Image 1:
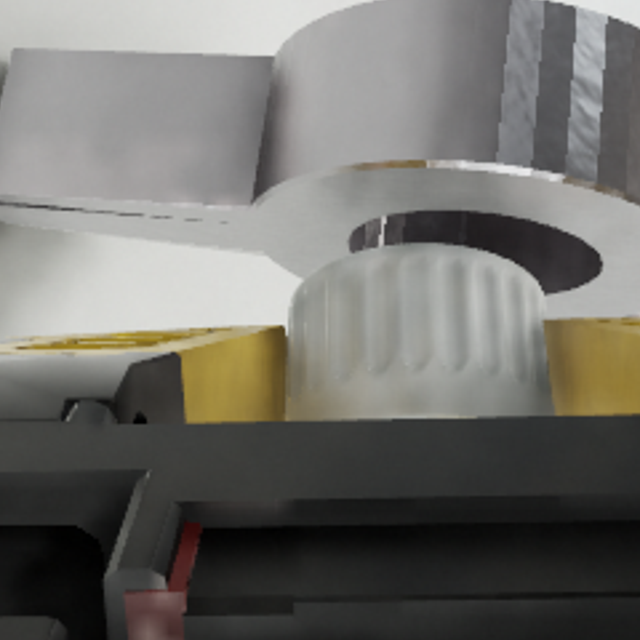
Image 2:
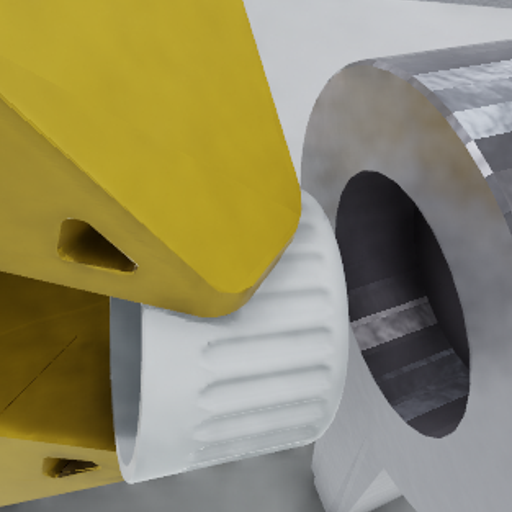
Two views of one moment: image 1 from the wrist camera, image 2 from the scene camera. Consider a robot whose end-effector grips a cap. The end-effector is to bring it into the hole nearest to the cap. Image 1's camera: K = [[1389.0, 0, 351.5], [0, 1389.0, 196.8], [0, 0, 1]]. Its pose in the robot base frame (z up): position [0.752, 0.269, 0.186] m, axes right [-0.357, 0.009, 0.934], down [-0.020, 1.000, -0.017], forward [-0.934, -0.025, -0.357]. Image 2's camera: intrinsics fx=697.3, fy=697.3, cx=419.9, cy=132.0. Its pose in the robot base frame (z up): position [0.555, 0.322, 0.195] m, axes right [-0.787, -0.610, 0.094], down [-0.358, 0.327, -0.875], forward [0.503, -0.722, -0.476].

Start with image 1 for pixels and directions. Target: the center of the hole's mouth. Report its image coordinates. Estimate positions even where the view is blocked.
[474, 257]

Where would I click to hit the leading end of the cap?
[416, 297]

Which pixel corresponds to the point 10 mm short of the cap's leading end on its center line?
[419, 378]

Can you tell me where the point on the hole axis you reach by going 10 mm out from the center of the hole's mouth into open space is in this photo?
[466, 337]

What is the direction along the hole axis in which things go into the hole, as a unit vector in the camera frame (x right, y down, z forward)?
[0.12, -0.93, 0.36]

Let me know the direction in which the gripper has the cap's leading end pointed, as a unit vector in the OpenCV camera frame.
[-0.01, -0.86, 0.50]

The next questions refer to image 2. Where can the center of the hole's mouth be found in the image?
[392, 301]

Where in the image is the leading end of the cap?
[305, 309]

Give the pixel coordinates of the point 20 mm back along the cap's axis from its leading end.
[124, 328]

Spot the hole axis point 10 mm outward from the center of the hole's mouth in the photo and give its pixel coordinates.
[310, 329]

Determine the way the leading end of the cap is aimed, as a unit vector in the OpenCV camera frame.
[0.87, 0.02, 0.49]

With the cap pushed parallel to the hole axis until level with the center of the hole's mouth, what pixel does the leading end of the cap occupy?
[361, 291]

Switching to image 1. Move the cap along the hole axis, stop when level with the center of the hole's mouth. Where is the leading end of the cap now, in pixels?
[423, 236]

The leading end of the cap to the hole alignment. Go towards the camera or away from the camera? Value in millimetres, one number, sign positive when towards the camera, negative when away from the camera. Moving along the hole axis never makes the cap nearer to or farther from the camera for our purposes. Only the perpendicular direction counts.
-5.5

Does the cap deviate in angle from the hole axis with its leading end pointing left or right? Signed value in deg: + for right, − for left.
-7

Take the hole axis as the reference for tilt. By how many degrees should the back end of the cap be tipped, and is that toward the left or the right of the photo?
7°, toward the left.

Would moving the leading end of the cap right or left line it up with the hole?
right

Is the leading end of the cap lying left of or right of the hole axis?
left

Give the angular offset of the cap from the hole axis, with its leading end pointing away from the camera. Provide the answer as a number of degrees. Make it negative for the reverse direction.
+9

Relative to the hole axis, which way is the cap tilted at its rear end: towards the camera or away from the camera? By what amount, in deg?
towards, 9 degrees
